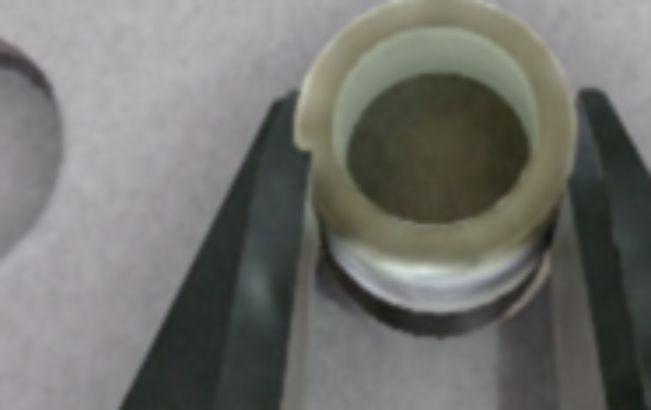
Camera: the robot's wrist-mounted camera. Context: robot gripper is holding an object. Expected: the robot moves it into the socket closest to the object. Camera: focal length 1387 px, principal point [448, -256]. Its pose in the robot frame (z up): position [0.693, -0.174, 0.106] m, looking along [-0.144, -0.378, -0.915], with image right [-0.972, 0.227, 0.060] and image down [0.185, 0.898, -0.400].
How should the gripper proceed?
Swing the object's top 4.6 deg right and 11.3 deg down in the image, pivoting on its leading end. Then guide it straight in.
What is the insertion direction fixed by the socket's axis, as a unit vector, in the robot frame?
[0.00, 0.00, -1.00]
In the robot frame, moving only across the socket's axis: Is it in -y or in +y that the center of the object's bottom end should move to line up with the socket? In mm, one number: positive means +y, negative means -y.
0
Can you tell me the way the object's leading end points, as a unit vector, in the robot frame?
[-0.03, 0.21, -0.98]
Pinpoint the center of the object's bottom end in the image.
[440, 190]
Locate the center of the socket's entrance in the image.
[441, 202]
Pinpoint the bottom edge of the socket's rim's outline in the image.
[440, 338]
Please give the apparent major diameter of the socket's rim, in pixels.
263 px
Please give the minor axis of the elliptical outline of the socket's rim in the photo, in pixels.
248 px
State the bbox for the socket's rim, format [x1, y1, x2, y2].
[315, 75, 564, 337]
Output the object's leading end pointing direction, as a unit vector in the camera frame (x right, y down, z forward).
[0.02, 0.57, 0.82]
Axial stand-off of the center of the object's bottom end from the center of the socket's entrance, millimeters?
Can't tell exactly when looking along the axis: about 0 to 10 mm. A look from the side would help.
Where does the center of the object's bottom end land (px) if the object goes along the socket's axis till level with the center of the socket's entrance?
[437, 197]
